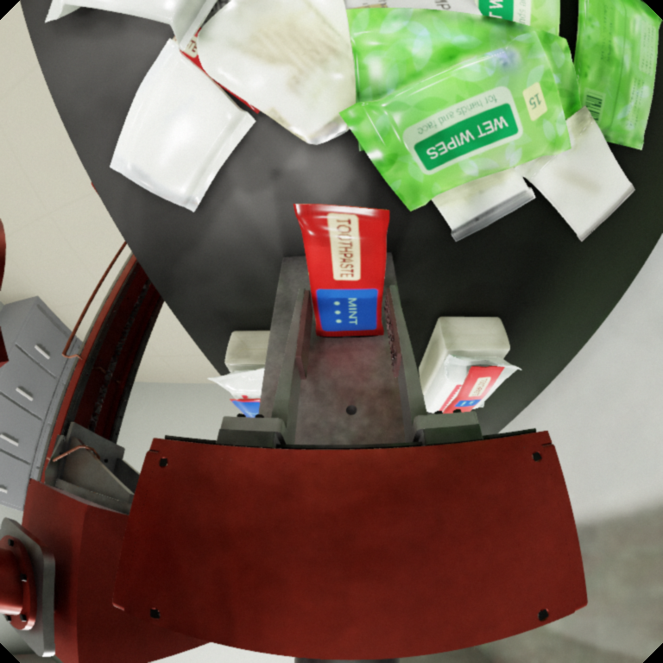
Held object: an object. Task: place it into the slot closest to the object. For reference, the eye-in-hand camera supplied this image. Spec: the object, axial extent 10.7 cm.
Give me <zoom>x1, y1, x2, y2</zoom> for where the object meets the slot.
<zoom>260, 120, 490, 350</zoom>
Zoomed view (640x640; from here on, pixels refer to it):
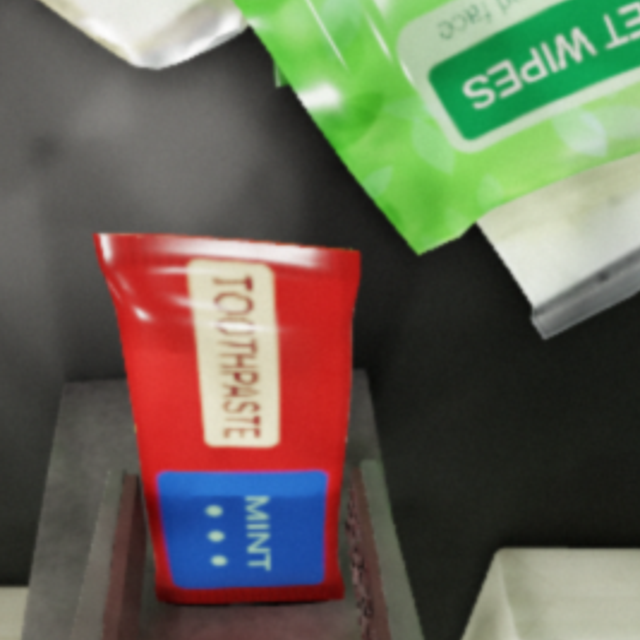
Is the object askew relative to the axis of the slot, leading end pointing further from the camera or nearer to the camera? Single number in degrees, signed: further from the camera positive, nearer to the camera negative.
-0.4
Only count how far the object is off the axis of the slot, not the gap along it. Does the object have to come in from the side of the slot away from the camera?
No
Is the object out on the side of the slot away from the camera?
No
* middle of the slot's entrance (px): [250, 596]
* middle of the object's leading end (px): [250, 601]
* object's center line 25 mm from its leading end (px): [246, 538]
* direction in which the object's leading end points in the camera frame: [0.09, 0.59, 0.80]
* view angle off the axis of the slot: 35.5°
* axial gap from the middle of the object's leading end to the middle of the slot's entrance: 1.5 mm
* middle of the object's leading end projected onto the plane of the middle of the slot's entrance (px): [250, 604]
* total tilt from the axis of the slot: 0.7°
